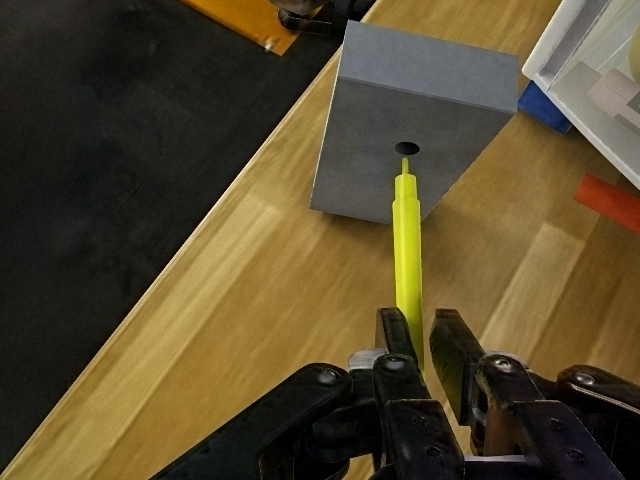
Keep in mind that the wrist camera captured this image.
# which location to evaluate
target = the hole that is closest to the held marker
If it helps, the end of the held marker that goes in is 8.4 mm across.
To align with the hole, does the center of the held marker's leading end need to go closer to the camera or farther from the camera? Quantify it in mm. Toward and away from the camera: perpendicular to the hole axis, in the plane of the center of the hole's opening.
farther, 4 mm
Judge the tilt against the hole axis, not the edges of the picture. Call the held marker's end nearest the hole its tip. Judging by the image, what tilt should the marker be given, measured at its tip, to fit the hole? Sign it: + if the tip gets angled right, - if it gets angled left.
8°
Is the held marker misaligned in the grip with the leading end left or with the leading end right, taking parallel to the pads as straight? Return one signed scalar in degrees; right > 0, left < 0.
1
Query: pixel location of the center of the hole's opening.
[407, 148]
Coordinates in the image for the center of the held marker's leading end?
[404, 157]
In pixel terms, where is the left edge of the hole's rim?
[394, 147]
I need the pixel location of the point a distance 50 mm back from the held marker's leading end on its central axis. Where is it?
[408, 274]
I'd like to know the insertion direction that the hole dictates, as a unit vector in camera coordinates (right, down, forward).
[0.16, -0.93, 0.33]
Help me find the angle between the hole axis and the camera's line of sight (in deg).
59 degrees
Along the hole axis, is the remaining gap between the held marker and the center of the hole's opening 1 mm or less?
no
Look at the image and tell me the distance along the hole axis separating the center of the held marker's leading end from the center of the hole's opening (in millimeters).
7 mm
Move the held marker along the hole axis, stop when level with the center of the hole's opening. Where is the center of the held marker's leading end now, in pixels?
[406, 143]
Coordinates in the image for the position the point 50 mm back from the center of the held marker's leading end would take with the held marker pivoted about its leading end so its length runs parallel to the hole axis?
[391, 272]
